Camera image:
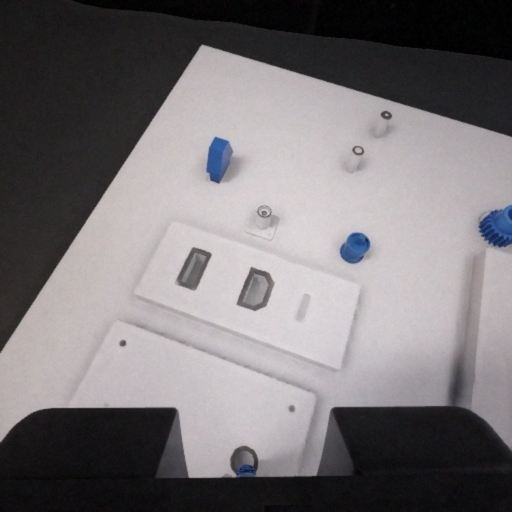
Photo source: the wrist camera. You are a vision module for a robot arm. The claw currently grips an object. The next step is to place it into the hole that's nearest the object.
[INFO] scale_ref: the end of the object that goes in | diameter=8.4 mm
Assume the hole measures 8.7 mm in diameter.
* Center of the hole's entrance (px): (244,461)
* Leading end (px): (246,474)
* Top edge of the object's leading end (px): (246,463)
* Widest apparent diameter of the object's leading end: 22 px
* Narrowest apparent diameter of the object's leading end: 19 px
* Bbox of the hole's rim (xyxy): [234, 450, 254, 472]
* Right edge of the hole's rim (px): (254,461)
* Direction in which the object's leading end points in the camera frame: [-0.03, 0.25, 0.97]
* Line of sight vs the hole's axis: 4°
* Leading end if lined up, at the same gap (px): (244,463)
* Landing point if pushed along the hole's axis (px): (245,472)
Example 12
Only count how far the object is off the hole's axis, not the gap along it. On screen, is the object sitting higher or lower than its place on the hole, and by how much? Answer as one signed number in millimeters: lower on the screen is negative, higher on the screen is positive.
-4.4 mm
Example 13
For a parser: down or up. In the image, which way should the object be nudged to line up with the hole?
up
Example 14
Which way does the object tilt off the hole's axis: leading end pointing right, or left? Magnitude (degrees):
Can't tell exactly from this view: probably between 16° left and 30° right. I'd look again from closer, or from another side.
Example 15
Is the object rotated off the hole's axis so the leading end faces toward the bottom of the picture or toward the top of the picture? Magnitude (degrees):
Can't tell exactly from this view: probably between 38° up and 2° down. A closer look or another angle would help.
